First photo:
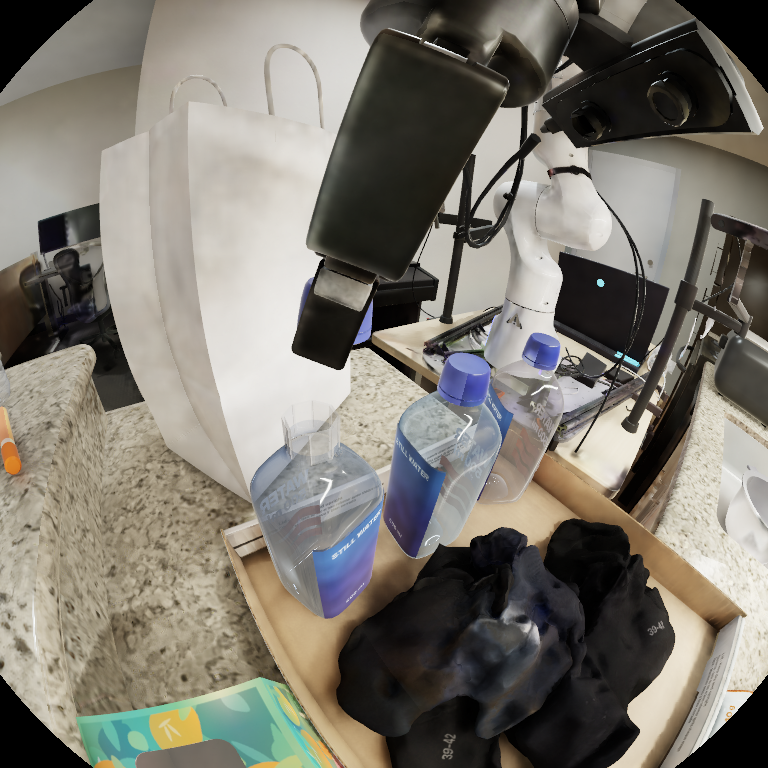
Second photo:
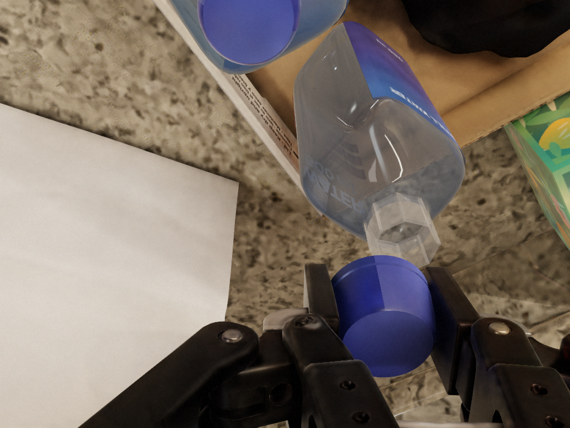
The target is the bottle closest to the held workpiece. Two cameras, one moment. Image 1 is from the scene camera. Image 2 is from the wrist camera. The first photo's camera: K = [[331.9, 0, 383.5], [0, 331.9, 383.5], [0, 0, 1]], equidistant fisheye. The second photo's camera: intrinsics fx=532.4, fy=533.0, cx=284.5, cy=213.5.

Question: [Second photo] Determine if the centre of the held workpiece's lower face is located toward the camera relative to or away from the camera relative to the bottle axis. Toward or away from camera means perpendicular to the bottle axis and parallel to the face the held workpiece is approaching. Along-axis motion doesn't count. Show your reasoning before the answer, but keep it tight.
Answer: The second photo: leading end at (376, 295), bottle at (405, 246)
The first photo: leading end at (333, 331), bottle at (310, 416)
Let g be the gap along the axis, d the offset away from the second photo's camera, and s the offset to the right in the second photo
s ≈ -13.1 mm
In the second photo it looks 12.0 mm out along the axis: 0.65 g + 0.76 d + 0.04 s = 12.0
In the first photo it looks 11.0 mm across the axis (right is positive): -1.0 d + 0.1 s = 11.0
Solving: g = 33.7 mm, d = -12.3 mm
=> toward
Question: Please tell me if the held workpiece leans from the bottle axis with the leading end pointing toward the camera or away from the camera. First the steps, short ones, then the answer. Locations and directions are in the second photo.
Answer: If it were straight, the held workpiece would be seen about 44° from end-on
It's seen about 40° from end-on
Its rear end leans 44 - 40 = 4° toward the camera, so its leading end points away from the camera
=> away
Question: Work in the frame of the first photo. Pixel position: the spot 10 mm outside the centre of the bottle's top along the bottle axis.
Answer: (309, 397)
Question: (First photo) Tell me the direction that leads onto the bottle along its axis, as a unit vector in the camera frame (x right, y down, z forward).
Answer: [-0.09, 0.85, 0.52]
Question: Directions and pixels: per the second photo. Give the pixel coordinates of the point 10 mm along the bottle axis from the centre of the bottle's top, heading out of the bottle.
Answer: (410, 264)
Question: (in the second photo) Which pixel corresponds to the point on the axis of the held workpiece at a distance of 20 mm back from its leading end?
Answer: (386, 341)
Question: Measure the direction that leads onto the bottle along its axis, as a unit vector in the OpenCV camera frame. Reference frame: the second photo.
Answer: [0.00, -0.57, 0.82]
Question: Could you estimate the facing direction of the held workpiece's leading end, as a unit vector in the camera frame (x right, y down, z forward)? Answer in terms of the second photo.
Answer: [0.01, -0.51, 0.86]
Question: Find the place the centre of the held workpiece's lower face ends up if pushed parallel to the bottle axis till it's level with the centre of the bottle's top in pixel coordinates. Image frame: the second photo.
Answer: (363, 229)
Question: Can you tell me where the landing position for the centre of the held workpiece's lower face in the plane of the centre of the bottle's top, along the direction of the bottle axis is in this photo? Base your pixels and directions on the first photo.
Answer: (332, 397)
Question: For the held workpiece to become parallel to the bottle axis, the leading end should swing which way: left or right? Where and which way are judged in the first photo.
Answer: right
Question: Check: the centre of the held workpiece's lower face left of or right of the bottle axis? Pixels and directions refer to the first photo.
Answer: right
